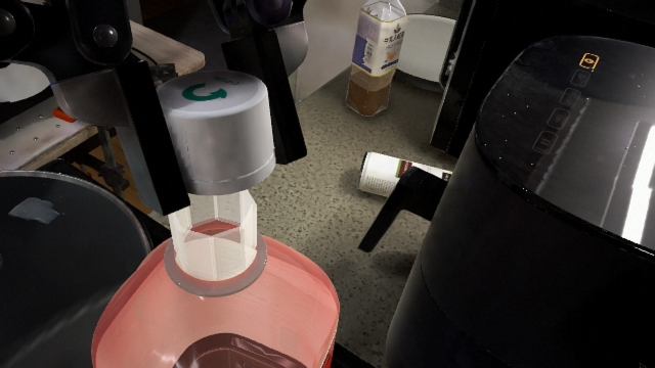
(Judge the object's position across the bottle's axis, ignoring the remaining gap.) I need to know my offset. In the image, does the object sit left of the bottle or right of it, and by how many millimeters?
Right of it, 3.2 mm
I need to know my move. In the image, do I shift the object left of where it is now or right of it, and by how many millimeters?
Left of it, 3.2 mm
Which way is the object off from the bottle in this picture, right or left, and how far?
Right, 3.2 mm
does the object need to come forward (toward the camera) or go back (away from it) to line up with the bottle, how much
forward, 2.9 mm
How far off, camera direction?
2.9 mm too far from the camera.
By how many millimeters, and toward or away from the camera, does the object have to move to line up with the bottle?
2.9 mm toward the camera.
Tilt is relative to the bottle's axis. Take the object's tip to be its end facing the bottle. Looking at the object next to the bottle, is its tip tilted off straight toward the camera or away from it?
Its tip is tilted off toward the camera.
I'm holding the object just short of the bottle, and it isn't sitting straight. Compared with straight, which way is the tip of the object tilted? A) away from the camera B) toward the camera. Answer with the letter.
B
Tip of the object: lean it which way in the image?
Left
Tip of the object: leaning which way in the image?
Right
